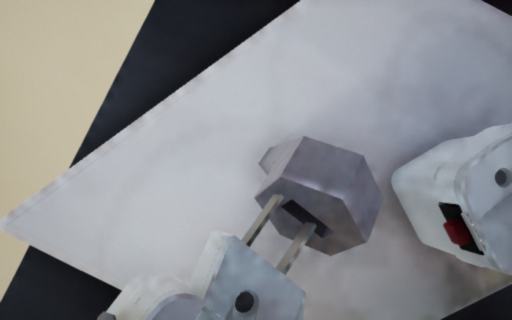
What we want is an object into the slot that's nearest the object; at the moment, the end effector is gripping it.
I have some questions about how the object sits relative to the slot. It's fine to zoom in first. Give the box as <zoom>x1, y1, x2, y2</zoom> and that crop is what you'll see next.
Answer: <zoom>190, 70, 440, 320</zoom>
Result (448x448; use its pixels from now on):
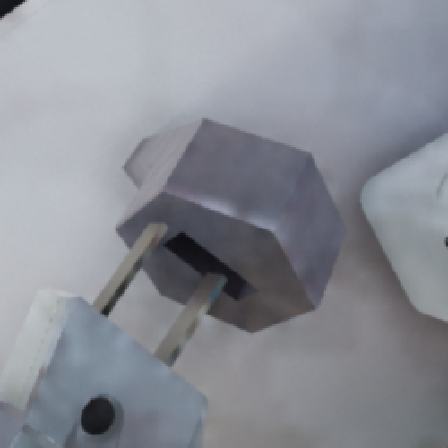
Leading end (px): (188, 250)
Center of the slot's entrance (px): (210, 267)
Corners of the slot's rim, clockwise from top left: (162, 244), (182, 231), (260, 291), (237, 301)
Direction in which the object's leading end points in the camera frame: [0.57, -0.76, 0.30]
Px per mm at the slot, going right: 6.5
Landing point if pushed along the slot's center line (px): (192, 243)
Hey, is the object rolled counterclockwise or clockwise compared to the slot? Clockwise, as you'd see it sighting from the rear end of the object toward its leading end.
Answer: Clockwise
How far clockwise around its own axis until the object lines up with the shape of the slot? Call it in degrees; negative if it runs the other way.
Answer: -10
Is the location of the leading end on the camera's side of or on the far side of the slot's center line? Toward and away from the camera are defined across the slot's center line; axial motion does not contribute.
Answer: Camera's side
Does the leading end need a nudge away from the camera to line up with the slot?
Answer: Yes
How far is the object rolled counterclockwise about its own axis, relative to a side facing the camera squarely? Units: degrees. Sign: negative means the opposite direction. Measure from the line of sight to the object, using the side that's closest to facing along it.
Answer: -24
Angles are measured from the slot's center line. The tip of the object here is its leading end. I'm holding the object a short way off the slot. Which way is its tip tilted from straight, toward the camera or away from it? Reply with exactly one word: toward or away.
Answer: toward
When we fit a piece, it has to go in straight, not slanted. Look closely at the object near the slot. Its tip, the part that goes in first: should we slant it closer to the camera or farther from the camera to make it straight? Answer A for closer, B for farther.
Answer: B
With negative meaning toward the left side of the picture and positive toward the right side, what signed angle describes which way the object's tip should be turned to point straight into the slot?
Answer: -6°
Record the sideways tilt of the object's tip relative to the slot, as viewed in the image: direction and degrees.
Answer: Right, 6°
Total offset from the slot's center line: 6 mm
